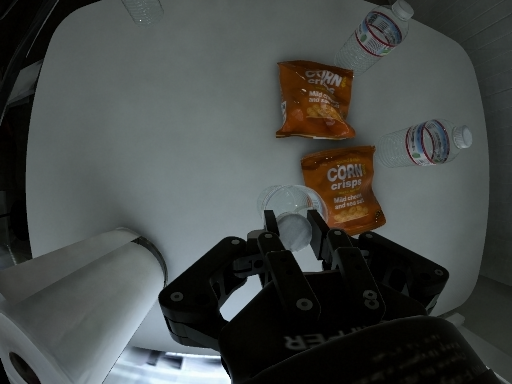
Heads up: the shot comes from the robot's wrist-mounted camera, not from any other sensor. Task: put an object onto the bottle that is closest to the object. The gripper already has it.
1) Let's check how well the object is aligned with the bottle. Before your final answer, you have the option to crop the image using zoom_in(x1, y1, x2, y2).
zoom_in(210, 180, 330, 300)
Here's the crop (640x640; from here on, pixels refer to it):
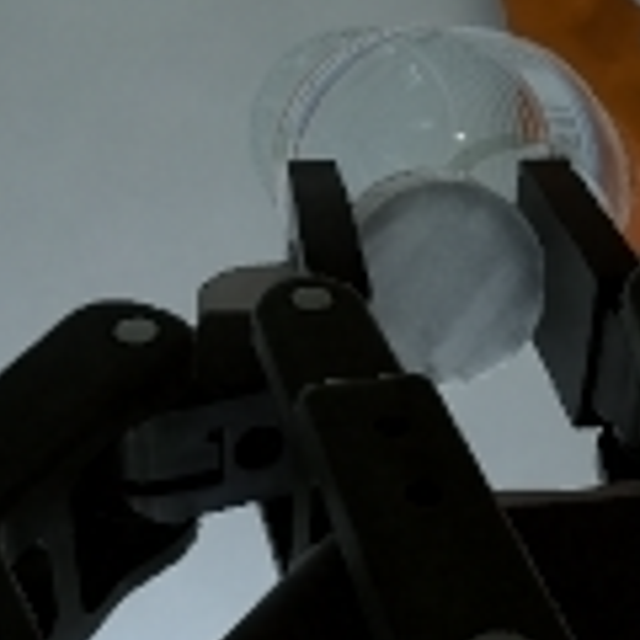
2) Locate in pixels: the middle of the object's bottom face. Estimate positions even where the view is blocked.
(426, 267)
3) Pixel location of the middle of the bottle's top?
(515, 224)
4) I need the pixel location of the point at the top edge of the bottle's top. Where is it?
(517, 133)
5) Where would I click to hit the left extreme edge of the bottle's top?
(426, 226)
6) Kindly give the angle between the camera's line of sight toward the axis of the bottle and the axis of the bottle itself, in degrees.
19 deg
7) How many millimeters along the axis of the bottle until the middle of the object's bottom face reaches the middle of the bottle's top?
Can't tell exactly at this size: about 10 to 32 mm. A closer look would help.
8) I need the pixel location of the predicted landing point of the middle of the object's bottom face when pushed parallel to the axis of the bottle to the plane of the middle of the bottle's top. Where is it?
(391, 236)
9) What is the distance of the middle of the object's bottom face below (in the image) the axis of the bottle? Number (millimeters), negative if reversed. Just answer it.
1.5
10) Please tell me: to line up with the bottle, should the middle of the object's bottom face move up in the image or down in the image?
Up
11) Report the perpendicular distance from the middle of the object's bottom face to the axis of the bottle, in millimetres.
20.6 mm
